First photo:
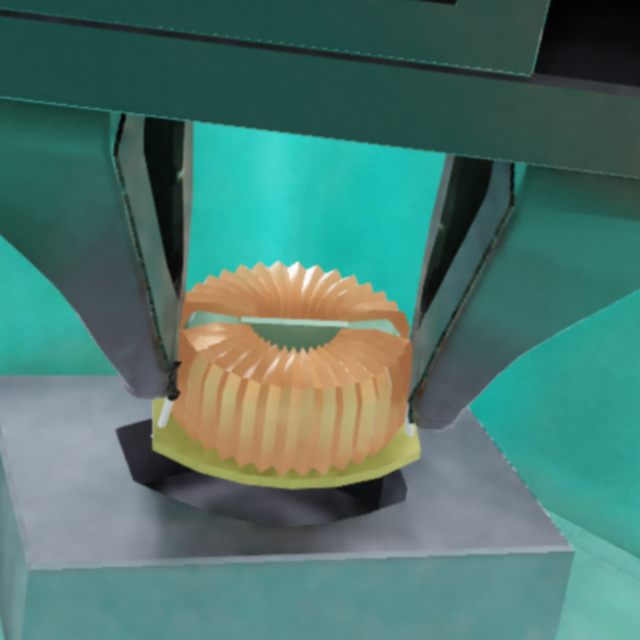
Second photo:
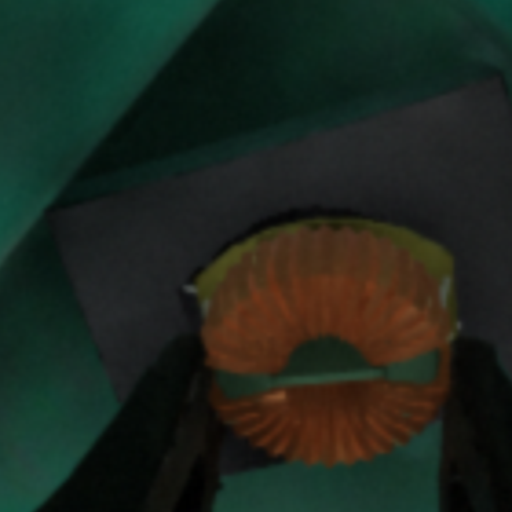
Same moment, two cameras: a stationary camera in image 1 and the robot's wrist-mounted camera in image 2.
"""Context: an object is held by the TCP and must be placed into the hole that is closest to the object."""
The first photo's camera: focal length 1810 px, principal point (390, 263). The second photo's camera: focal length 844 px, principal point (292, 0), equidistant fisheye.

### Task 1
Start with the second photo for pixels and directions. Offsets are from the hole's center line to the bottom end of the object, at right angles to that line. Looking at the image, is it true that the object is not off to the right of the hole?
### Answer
No

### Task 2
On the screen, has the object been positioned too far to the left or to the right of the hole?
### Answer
It has been positioned too far to the right.

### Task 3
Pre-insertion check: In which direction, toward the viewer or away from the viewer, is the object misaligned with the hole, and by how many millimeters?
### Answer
Toward the viewer, 2.2 mm

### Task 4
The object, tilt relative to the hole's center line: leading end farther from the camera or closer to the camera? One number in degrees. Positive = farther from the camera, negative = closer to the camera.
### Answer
-9

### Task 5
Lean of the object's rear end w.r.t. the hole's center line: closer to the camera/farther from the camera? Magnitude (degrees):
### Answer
Farther, 9 degrees

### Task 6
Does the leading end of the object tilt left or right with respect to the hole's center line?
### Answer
Right

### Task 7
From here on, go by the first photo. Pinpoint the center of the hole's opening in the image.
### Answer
(267, 461)

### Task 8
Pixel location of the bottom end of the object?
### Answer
(280, 423)

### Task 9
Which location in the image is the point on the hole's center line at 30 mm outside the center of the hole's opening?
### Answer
(299, 239)

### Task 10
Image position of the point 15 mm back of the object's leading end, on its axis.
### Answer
(291, 322)

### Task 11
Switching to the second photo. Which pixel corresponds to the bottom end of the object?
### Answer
(326, 312)

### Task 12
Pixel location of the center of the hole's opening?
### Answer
(319, 314)

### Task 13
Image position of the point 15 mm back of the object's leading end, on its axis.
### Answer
(322, 378)

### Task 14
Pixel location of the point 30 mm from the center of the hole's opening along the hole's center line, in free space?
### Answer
(316, 422)

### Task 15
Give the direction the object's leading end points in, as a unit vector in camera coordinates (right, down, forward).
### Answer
[0.07, -0.18, 0.98]

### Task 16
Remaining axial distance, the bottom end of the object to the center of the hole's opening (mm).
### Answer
4.4 mm

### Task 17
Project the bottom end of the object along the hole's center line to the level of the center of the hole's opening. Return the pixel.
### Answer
(326, 300)

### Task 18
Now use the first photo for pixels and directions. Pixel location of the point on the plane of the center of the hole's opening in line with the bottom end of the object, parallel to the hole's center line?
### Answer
(275, 454)

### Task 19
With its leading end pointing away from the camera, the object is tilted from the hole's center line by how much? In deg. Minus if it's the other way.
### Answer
9

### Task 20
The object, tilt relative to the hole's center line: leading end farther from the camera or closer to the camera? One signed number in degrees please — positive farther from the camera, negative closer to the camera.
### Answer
9
